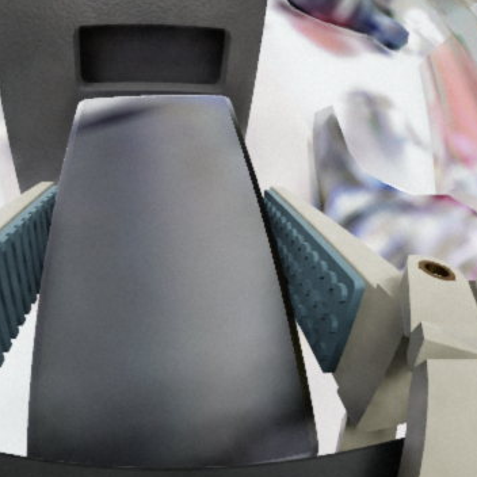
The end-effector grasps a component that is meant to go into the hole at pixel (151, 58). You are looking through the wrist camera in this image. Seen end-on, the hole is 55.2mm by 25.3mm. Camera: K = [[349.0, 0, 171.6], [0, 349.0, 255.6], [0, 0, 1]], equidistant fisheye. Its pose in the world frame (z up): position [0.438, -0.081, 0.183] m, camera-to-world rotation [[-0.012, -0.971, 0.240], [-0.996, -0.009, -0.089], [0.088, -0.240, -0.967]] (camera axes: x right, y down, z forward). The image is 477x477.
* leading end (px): (154, 120)
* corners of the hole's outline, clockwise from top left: (72, 26), (232, 29), (224, 93), (76, 91)
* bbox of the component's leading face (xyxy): [80, 94, 228, 147]
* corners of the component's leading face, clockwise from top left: (80, 98), (228, 94), (220, 143), (88, 147)
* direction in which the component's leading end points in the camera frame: [-0.06, -0.83, 0.55]

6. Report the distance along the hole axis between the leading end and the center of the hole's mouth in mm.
Hard to tell when looking along the axis: about 0 to 12 mm. A side view would settle it.
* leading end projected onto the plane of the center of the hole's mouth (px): (154, 116)

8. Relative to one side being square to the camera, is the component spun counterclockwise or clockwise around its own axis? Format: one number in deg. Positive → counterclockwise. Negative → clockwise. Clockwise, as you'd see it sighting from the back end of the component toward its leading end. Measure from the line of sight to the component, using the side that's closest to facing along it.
-2

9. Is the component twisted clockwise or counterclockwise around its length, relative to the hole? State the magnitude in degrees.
counterclockwise, 2°

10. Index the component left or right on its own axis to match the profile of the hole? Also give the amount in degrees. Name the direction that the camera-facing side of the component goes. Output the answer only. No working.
right, 2°

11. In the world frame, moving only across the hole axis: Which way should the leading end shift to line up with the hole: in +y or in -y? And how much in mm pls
+y, 2.1 mm

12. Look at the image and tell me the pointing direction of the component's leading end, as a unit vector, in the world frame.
[0.94, 0.02, -0.34]

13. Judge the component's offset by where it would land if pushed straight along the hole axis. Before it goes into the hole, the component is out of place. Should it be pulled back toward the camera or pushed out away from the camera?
Pulled back

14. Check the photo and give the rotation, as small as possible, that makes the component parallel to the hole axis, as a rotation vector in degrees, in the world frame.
[-1, 11, -1]

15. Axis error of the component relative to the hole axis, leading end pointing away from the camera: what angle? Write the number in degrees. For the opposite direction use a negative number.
-12

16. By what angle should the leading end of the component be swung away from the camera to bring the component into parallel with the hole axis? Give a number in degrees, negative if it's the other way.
12

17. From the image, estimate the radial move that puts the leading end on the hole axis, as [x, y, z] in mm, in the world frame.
[12.0, 2.1, 19.7]
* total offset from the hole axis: 23.2 mm
